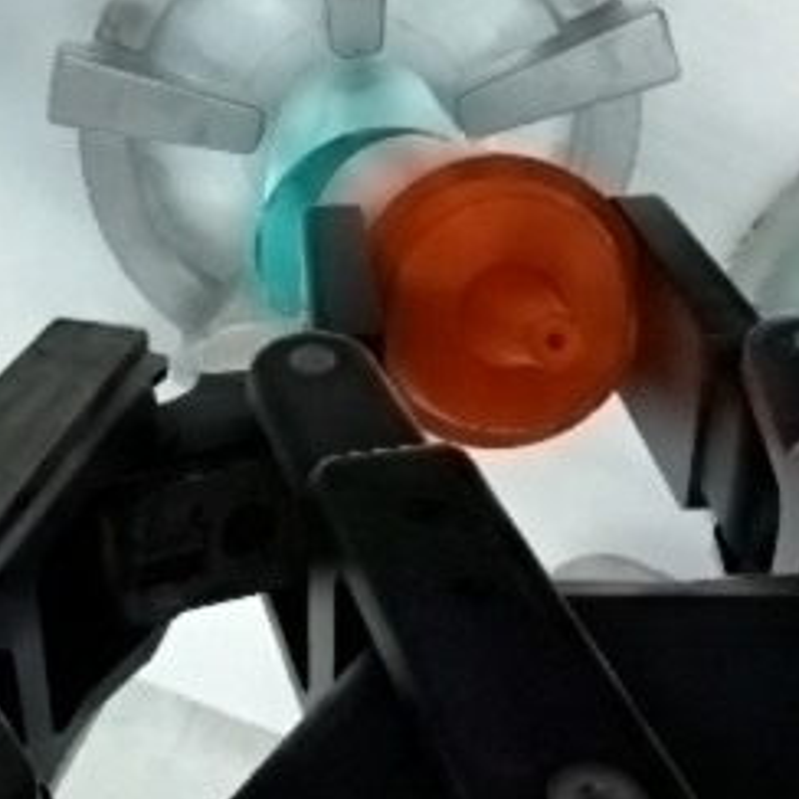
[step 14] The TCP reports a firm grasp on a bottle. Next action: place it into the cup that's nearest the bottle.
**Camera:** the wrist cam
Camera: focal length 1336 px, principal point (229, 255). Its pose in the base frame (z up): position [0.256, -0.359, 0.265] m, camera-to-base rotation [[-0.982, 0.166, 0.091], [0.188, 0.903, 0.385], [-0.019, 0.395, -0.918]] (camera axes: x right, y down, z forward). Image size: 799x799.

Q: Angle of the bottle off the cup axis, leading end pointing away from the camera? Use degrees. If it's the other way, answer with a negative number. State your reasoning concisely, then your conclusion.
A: If it were straight, the bottle would be seen about 23° from end-on
It's seen about 10° from end-on
Its tail end leans 23 - 10 = 13° nearer to the camera, so its leading end points further from the camera
=> 13
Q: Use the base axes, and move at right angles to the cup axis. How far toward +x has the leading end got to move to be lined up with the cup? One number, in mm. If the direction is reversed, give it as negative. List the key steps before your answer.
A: Move to the right ≈ -5.5 mm, along [-1.00, -0.09, 0.00]
Move further from the camera ≈ 4.8 mm, along [-0.09, 1.00, 0.00]
x: -5.5 × -1.0 + 4.8 × -0.09 = 5.1 mm
=> 5.1
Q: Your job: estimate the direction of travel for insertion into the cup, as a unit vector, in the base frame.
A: [0.00, 0.00, -1.00]
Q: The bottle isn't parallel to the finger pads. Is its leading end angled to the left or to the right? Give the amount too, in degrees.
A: 2 deg right
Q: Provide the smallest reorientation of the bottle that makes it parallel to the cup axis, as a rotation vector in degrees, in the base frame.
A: [-13, 1, 0]
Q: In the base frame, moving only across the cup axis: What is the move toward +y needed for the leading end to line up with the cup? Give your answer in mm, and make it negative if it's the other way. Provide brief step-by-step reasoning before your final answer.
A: Move to the right ≈ -5.5 mm, along [-1.00, -0.09, 0.00]
Move further from the camera ≈ 4.8 mm, along [-0.09, 1.00, 0.00]
y: -5.5 × -0.09 + 4.8 × 1.0 = 5.3 mm
=> 5.3
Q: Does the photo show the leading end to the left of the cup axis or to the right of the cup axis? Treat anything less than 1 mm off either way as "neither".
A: Right
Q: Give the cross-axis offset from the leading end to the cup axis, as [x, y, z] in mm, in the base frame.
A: [5.1, 5.3, 0.0]
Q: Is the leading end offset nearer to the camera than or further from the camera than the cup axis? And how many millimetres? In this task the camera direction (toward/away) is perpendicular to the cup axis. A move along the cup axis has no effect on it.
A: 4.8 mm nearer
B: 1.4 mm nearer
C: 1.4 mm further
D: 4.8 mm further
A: A
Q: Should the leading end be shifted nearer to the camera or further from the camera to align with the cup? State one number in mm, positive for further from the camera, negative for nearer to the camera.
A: 4.8
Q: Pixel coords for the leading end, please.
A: (411, 231)
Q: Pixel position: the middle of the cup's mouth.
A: (385, 252)
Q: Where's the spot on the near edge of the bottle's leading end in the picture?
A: (386, 138)
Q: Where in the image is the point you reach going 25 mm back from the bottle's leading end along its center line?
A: (425, 256)
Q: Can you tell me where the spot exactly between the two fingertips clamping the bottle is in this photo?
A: (474, 268)
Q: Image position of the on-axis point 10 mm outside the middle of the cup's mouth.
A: (390, 274)
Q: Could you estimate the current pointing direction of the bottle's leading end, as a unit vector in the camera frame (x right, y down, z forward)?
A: [0.04, -0.17, 0.98]
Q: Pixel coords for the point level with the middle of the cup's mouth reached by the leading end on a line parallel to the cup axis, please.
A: (408, 222)
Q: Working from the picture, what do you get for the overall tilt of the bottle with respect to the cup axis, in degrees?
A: 13
